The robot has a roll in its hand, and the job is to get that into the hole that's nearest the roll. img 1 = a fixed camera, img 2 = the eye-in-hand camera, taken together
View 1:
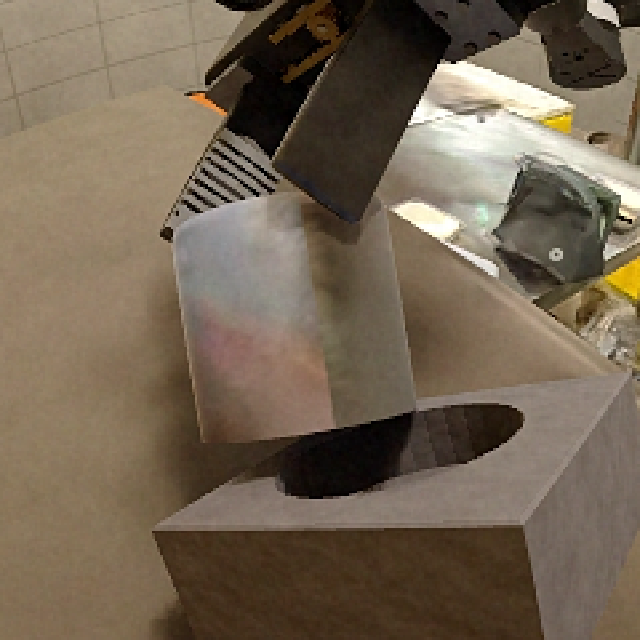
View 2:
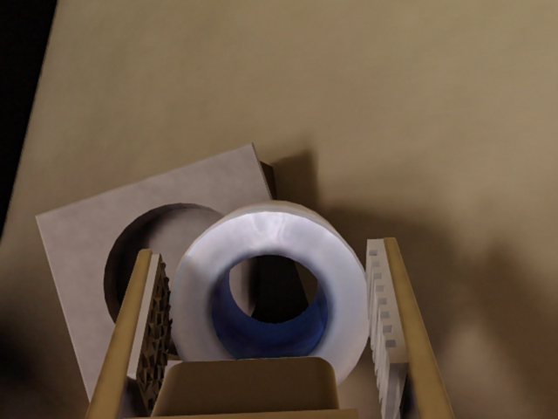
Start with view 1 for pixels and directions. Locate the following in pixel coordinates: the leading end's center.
[309, 422]
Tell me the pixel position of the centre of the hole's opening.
[397, 444]
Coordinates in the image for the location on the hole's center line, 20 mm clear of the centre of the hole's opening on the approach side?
[373, 357]
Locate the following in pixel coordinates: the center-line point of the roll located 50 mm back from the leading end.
[279, 232]
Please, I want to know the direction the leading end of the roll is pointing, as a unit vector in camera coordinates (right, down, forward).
[0.15, 0.97, 0.18]
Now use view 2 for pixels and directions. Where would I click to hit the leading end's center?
[273, 279]
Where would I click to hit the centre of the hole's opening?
[181, 280]
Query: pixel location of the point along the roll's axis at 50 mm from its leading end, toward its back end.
[269, 310]
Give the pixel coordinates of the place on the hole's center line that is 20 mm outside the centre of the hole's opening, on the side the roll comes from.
[170, 280]
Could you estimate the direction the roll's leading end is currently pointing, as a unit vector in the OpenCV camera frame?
[0.01, -0.05, 1.00]
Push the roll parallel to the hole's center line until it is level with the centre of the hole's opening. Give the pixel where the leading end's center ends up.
[273, 279]
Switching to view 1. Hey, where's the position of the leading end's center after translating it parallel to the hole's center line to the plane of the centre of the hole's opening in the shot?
[315, 440]
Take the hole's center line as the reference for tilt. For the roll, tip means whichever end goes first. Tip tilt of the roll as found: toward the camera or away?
As found, the tip is tilted 6° toward the camera.
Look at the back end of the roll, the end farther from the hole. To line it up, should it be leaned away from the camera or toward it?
Toward it
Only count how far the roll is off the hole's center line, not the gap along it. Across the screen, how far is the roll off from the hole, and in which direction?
19 mm to the left
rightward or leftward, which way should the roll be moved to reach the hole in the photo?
rightward
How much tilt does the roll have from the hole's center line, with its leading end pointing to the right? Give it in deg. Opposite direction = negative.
-8
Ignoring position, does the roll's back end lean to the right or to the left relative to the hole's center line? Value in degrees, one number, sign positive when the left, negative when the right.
-8
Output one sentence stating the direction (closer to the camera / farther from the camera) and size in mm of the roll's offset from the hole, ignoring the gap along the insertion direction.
The roll is 28 mm farther from the camera.
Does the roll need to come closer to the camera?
Yes.
